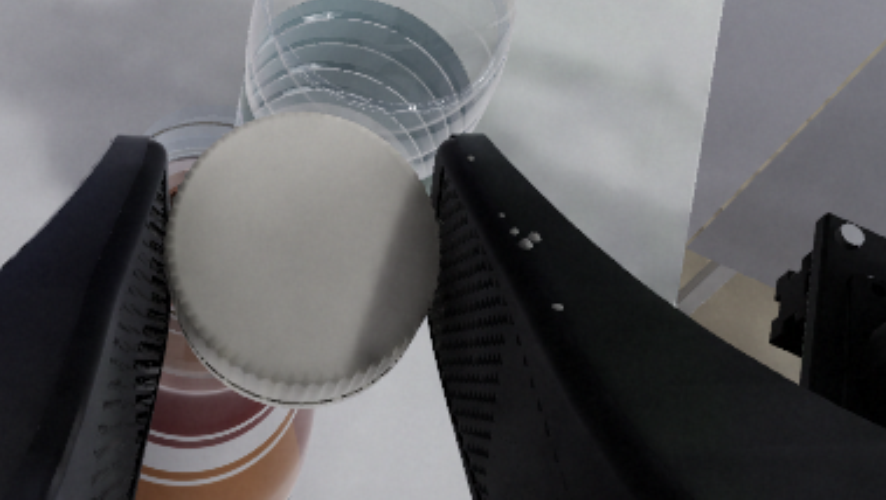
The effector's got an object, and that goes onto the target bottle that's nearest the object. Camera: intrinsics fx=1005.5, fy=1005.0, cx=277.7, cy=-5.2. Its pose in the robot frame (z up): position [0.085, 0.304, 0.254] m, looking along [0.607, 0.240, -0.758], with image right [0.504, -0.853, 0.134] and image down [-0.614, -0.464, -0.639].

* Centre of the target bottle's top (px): (216, 179)
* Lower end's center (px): (298, 272)
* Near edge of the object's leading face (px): (271, 405)
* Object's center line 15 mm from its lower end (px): (302, 238)
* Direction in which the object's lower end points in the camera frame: [-0.01, 0.50, 0.87]
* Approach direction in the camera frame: [-0.13, 0.64, 0.76]
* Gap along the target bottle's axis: 7.5 mm
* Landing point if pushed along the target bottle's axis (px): (289, 297)
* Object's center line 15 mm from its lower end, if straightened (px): (318, 216)
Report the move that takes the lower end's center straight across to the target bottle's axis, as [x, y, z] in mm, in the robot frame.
[9.1, 17.3, 0.0]
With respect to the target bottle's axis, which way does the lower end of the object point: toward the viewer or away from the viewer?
Away
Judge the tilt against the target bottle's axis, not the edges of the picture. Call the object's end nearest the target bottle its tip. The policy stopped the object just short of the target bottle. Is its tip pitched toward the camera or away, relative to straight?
Its tip is pitched away from the camera.
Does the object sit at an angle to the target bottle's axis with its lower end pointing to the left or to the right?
Right
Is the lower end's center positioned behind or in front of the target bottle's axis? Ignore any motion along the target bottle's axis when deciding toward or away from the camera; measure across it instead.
In front
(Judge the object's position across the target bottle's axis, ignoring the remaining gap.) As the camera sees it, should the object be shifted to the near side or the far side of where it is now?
the far side
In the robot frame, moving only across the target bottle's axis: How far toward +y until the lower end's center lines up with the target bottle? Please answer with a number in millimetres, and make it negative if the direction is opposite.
17.3
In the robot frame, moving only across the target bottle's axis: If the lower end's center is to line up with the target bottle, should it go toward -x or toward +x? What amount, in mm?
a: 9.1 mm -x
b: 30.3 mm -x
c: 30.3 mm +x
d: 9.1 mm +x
d
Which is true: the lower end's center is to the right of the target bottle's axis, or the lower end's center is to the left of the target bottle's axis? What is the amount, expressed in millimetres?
Right, 13.4 mm
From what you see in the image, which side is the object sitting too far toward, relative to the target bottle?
The right
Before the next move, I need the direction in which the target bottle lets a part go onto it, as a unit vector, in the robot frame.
[0.00, 0.00, -1.00]
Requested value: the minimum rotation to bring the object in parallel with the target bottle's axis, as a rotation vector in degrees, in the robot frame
[1, 12, 0]
